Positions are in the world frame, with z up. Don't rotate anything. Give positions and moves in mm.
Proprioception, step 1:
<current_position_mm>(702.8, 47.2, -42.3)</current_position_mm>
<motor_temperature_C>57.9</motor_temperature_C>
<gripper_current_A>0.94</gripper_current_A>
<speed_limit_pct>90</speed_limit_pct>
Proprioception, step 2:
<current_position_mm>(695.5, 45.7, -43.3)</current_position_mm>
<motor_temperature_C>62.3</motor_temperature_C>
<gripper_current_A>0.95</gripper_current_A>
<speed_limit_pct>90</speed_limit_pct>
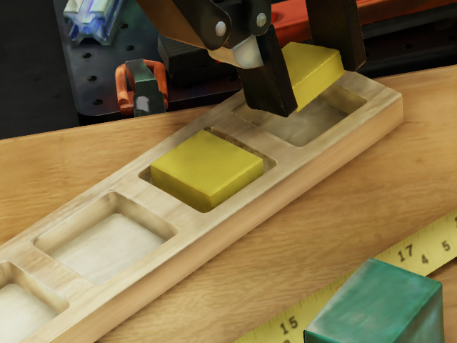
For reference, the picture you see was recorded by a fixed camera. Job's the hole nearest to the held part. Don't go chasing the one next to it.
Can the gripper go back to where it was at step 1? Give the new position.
(702.8, 47.2, -42.3)
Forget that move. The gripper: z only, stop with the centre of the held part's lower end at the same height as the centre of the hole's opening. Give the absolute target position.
(695.5, 45.7, -52.1)
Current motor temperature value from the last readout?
62.3 C
